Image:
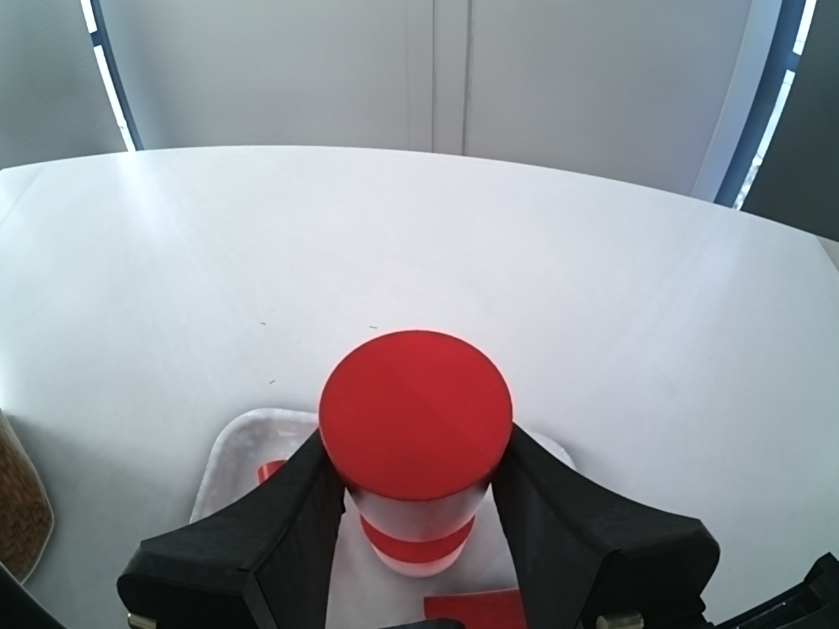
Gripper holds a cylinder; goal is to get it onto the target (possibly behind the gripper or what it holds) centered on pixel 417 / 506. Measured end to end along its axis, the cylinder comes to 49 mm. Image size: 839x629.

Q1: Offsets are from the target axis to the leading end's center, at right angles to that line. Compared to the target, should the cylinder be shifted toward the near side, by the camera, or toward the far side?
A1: Toward the near side, 2.6 mm.
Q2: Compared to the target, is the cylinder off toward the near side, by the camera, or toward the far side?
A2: Toward the far side, 2.6 mm.
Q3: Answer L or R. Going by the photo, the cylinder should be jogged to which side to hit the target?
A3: L
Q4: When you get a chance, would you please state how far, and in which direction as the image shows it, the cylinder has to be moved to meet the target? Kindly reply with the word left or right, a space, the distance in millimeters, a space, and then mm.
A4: left 0.7 mm
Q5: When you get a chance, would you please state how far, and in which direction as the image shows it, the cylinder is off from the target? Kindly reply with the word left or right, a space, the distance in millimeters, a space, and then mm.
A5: right 0.7 mm
